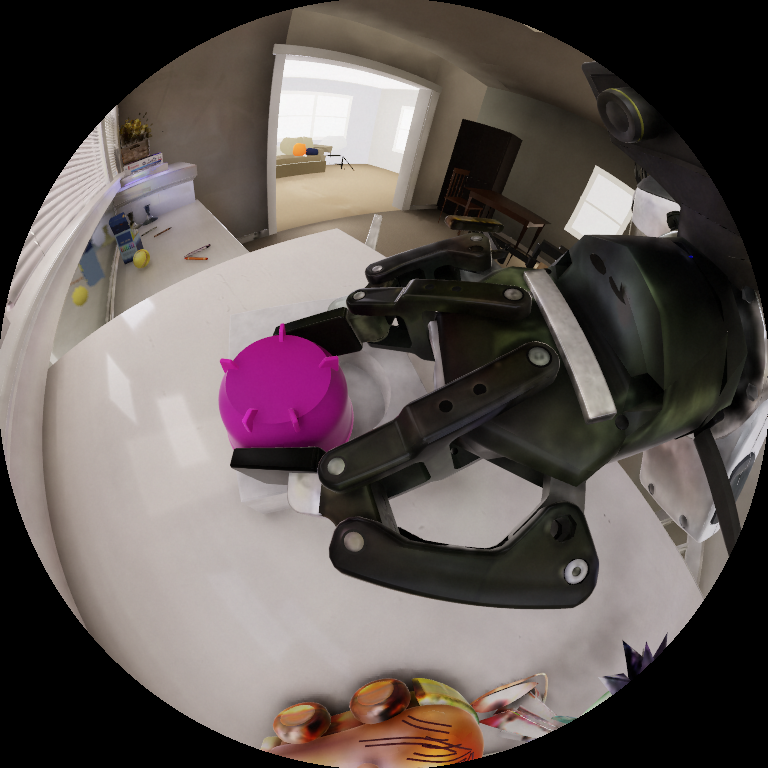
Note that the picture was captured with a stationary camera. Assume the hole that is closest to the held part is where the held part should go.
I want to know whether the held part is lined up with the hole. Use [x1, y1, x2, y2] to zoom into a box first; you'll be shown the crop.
[170, 340, 470, 640]
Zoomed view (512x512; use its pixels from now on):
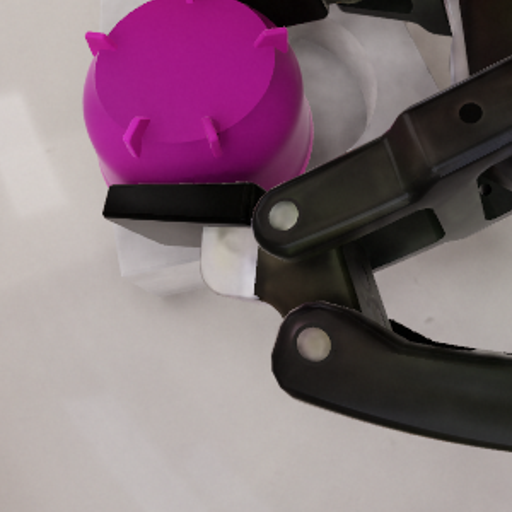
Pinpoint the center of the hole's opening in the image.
[274, 79]
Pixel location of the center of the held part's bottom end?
[202, 129]
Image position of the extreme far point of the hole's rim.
[263, 3]
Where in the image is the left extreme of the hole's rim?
[171, 89]
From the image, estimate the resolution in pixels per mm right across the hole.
3.2
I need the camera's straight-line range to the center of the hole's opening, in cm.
14.0 cm
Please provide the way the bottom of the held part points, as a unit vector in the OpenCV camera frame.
[-0.16, 0.57, 0.80]
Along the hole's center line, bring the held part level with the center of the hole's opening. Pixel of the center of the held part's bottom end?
[205, 141]
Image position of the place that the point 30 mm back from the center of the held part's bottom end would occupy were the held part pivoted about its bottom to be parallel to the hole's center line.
[185, 62]
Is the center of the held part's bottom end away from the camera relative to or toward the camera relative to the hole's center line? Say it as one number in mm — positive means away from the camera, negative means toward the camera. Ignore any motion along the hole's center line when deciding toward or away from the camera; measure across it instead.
-18.7
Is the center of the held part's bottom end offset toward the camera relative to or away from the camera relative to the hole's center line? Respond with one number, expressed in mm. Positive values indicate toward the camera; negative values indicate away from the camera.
18.7
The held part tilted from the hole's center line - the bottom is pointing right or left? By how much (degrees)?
right, 0.6°
